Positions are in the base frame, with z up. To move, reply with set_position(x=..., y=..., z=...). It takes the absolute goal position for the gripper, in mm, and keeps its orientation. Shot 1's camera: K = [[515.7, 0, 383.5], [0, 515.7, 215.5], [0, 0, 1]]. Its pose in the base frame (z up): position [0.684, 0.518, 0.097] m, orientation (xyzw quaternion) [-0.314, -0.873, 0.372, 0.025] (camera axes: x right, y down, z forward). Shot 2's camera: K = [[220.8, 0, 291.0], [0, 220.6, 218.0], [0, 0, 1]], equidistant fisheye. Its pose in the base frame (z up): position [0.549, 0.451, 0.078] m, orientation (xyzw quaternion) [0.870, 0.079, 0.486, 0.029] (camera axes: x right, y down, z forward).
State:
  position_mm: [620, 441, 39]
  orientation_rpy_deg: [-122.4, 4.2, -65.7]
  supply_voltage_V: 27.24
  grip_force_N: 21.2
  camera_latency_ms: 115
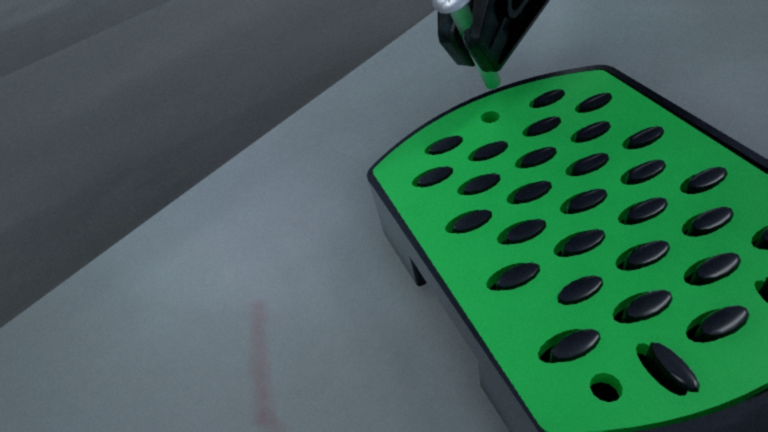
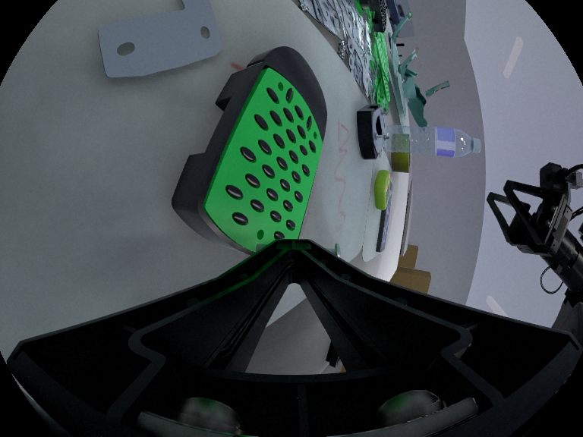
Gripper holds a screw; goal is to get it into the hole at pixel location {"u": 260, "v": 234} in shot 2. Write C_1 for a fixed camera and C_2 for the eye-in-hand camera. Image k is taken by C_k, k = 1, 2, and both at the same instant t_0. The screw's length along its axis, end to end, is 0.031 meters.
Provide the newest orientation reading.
[-122.4, 4.2, -65.7]
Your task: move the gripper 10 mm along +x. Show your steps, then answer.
Now at [620, 441, 39]
Move by [10, 0, 0]
x: 620 + 10 = 630
y: 441 + 0 = 441
z: 39 + 0 = 39
Final answer: set_position(x=630, y=441, z=39)
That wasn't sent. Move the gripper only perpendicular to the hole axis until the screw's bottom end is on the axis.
set_position(x=626, y=446, z=39)
